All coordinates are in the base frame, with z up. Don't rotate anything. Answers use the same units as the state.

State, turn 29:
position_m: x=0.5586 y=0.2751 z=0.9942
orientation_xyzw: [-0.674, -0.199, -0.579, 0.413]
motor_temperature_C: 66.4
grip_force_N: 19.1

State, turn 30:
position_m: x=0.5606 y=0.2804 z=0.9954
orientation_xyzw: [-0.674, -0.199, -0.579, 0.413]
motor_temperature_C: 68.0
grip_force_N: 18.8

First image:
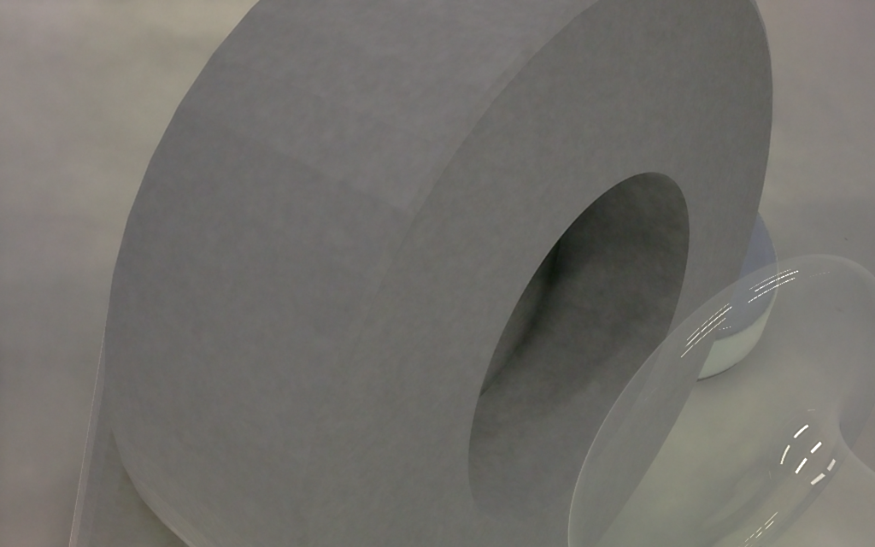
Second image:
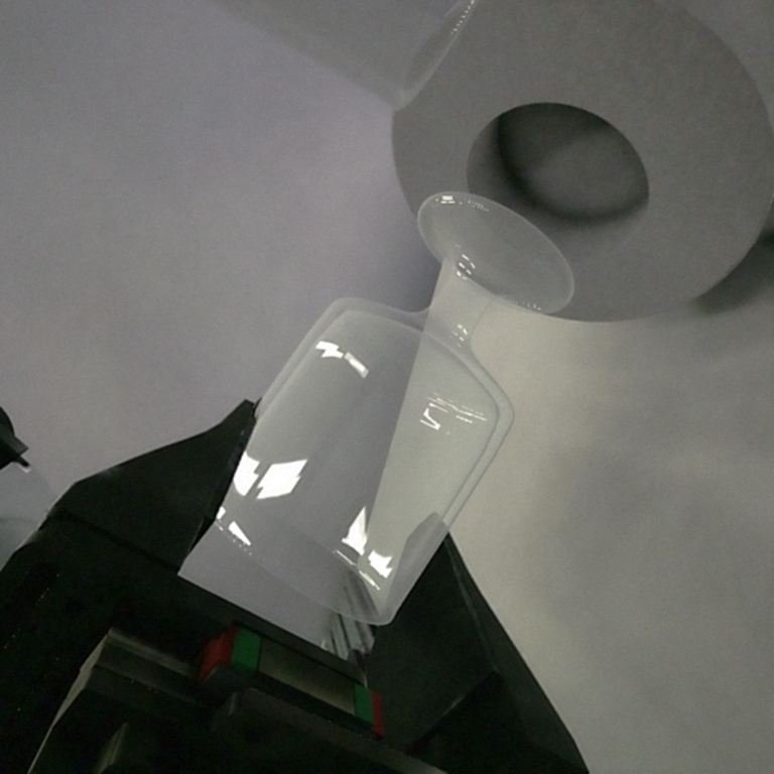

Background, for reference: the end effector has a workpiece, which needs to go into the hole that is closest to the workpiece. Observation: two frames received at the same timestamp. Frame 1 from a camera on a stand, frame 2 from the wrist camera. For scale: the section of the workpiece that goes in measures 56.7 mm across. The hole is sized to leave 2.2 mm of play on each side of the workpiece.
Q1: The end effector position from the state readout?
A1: x=0.5606 y=0.2804 z=0.9954

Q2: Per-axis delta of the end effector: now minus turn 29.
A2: x=0.0020 y=0.0053 z=0.0012
